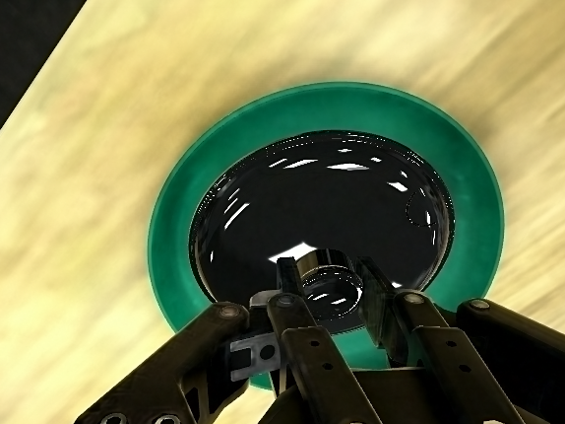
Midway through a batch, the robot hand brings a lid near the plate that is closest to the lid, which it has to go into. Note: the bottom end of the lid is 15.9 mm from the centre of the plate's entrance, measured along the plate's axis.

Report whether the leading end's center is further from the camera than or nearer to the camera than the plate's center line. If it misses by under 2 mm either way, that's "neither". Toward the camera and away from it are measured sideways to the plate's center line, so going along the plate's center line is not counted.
Nearer
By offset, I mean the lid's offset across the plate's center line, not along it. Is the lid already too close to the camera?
Yes
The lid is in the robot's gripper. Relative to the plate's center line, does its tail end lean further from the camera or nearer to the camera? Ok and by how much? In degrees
11° further
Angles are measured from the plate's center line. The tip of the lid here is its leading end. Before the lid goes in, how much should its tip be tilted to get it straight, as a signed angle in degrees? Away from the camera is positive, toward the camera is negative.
+11°
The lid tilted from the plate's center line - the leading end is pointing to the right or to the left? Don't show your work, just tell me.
Right
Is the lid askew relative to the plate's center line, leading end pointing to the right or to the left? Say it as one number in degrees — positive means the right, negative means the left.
4
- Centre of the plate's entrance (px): (325, 270)
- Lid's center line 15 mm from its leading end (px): (324, 276)
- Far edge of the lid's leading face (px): (346, 330)
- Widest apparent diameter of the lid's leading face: 268 px
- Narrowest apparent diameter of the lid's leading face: 201 px
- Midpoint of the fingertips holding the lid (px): (324, 276)
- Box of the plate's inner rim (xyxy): [152, 87, 500, 392]
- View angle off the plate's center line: 34°
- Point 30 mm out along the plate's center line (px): (337, 305)
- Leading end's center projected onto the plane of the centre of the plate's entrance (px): (314, 238)
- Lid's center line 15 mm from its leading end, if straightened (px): (325, 270)
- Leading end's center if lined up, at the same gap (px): (331, 287)
